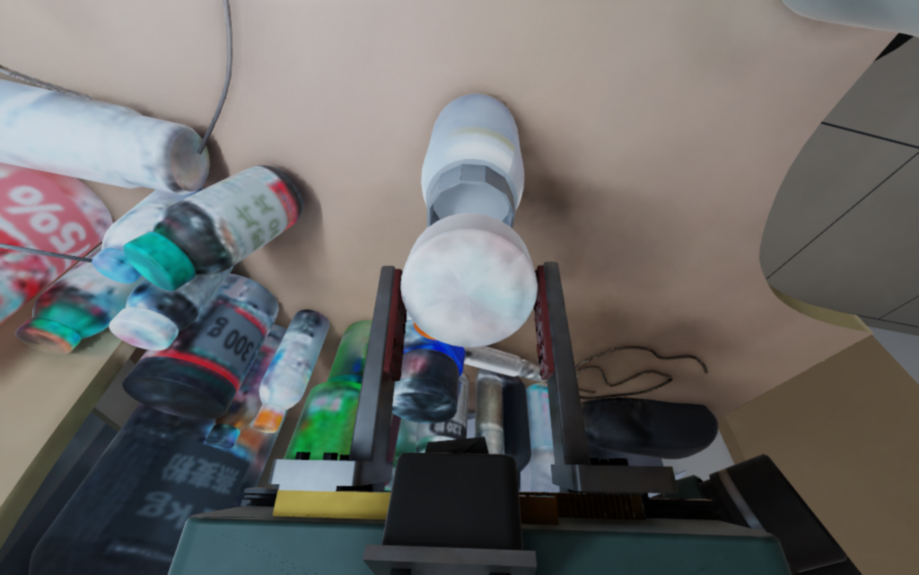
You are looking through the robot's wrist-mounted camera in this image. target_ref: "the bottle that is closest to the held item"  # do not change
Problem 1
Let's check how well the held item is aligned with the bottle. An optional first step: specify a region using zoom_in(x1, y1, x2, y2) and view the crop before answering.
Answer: zoom_in(280, 130, 560, 410)
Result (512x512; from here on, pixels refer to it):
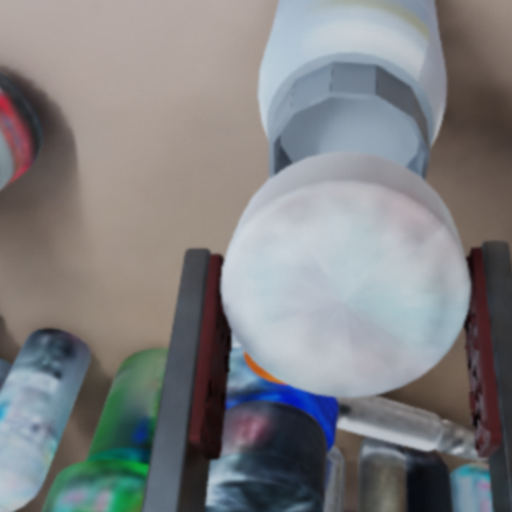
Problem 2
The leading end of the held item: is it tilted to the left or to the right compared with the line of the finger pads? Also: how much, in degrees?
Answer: Left, 1°
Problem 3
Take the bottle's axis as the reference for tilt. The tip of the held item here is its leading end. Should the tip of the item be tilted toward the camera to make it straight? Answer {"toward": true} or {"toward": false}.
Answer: {"toward": true}
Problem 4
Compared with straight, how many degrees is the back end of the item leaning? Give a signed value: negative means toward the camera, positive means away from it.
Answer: -17°
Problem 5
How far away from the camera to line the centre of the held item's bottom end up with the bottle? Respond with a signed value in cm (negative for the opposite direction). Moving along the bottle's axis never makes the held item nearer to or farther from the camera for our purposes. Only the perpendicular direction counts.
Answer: 0.32
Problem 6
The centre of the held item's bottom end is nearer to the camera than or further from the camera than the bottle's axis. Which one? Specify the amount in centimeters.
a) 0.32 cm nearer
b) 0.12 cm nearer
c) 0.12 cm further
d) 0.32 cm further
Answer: a
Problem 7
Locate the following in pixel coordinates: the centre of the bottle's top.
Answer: (347, 166)
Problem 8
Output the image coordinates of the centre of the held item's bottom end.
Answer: (346, 258)
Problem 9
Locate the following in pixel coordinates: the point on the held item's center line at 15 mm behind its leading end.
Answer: (344, 290)
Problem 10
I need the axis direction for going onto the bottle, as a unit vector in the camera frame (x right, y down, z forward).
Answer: [0.06, -0.72, 0.69]
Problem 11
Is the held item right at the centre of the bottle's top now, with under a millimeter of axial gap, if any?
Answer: No
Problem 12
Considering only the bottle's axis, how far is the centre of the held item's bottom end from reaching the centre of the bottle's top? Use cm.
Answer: 4.05 cm
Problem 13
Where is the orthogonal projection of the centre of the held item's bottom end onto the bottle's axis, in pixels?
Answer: (341, 267)
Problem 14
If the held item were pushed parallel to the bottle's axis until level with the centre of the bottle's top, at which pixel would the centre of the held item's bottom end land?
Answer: (351, 156)
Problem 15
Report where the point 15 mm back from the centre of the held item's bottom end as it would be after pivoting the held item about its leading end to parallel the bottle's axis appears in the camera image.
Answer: (343, 306)
